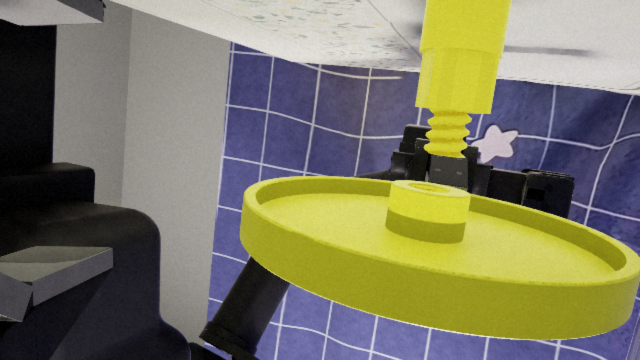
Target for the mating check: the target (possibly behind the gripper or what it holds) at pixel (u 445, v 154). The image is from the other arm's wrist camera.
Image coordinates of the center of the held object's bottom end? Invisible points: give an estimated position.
(430, 187)
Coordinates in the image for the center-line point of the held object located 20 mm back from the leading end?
(424, 224)
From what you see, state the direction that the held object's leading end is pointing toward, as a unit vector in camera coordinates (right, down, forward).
[0.13, -0.98, -0.16]
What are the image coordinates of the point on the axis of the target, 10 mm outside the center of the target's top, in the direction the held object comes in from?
(442, 173)
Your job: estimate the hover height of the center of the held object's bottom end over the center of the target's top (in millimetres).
18 mm
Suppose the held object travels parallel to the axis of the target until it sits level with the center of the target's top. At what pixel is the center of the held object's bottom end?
(435, 154)
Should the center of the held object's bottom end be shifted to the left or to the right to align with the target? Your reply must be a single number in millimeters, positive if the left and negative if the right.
-5
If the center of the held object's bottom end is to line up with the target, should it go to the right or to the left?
Right
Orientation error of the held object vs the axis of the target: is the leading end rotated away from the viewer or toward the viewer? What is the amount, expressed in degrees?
Toward, 1 degree
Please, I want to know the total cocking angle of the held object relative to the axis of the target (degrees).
1 degree
